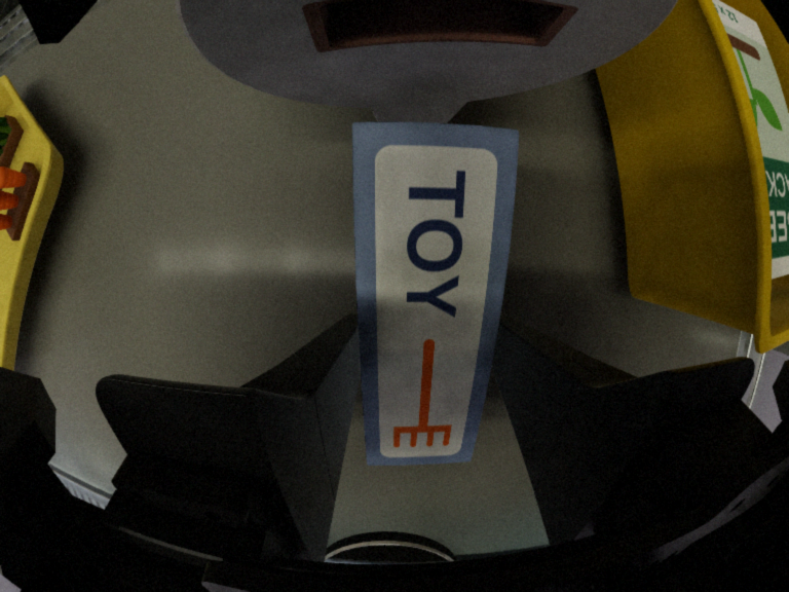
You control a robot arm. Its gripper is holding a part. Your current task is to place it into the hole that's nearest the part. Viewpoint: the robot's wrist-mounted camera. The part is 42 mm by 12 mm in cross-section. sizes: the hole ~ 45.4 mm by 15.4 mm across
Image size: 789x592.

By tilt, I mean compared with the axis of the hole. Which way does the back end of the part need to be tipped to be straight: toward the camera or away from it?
The back end needs to be tipped toward the camera.

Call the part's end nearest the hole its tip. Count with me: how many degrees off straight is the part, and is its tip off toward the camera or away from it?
15 degrees, toward the camera.

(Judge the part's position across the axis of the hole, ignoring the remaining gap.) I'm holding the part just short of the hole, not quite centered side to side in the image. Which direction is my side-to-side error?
Leftward.

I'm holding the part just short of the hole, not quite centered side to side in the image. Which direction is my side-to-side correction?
Rightward.

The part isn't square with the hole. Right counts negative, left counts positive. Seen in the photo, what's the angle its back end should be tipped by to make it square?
-10°

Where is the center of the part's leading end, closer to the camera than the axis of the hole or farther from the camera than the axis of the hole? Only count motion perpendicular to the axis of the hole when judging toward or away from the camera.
farther

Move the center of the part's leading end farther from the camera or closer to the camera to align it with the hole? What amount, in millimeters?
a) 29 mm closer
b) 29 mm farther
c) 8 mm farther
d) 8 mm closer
a

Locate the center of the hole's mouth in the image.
[444, 19]

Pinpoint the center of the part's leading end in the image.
[435, 124]

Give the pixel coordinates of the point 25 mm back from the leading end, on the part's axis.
[433, 216]

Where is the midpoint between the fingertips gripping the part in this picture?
[419, 329]

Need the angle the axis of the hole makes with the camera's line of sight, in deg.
54

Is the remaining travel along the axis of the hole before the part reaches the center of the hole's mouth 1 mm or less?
no

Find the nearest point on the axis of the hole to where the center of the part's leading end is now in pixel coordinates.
[455, 72]

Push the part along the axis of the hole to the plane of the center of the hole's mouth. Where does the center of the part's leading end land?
[428, 81]
